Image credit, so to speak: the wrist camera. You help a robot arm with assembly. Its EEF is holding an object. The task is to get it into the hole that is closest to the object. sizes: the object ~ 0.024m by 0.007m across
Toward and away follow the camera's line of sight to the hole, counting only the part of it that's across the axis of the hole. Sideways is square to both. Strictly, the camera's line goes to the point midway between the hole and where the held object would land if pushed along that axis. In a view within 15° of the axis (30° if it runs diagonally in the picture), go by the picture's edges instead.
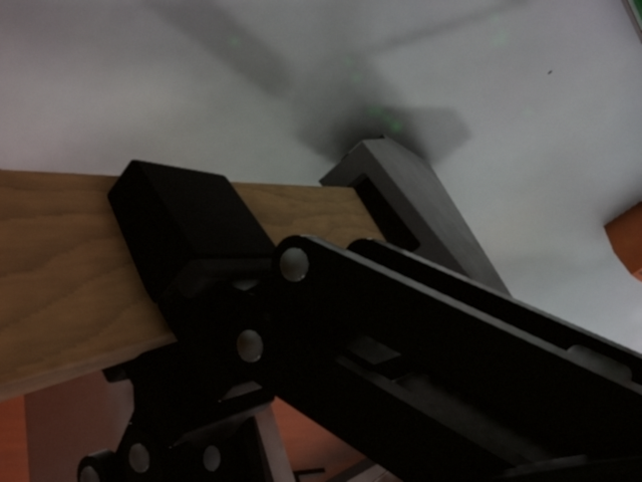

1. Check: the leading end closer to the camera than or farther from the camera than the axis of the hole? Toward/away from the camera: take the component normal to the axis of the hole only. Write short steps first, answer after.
Leading end at [366, 232], hole at [380, 217]
Gap along the axis ≈ 12.1 mm
Pushed straight in, it lands at [381, 225]
Its miss has a component of 2.8 px farther from the camera
Scale that way ≈ 3.38 px/mm
Offset = 2.8 / 3.38 = 0.8 mm
Final answer: farther

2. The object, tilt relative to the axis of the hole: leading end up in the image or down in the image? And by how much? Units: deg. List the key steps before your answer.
Leading end at [366, 232]
50 mm back along its center line: [260, 245]
If it were straight, that would be at [271, 278]
The difference has a component of 34.8 px up in the image
At about 5.5 px/mm, that's 34.8 / 5.5 = 6.3 mm
Its rear end leans asin(6.3 / 50) = 7° that way, so its leading end points down in the image
Final answer: down, 7°

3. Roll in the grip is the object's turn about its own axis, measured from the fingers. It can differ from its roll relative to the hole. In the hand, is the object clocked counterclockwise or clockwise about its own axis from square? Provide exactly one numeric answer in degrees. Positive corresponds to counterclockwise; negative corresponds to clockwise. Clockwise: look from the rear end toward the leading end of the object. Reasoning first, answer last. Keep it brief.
Across its leading end, its midline runs from [342, 194] to [390, 271]
Square in the fingers, that would run from [337, 199] to [396, 267]
So it's rolled about 10° clockwise
Final answer: -10

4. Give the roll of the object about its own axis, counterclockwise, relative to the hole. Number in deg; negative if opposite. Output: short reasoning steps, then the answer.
Across its leading end, its midline runs from [342, 194] to [390, 271]
Matched to the hole, that would run from [340, 196] to [392, 270]
So it's rolled about 4° clockwise
Final answer: -4

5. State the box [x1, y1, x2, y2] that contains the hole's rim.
[341, 171, 422, 264]

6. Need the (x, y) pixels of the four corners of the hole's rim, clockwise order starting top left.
[341, 191], [363, 171], [422, 245], [397, 264]

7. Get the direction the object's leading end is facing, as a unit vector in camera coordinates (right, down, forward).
[0.46, -0.06, 0.89]

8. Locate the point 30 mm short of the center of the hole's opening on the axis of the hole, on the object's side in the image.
[339, 236]

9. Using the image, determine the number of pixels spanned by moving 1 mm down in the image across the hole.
3.6

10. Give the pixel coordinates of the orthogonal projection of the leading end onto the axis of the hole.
[365, 224]
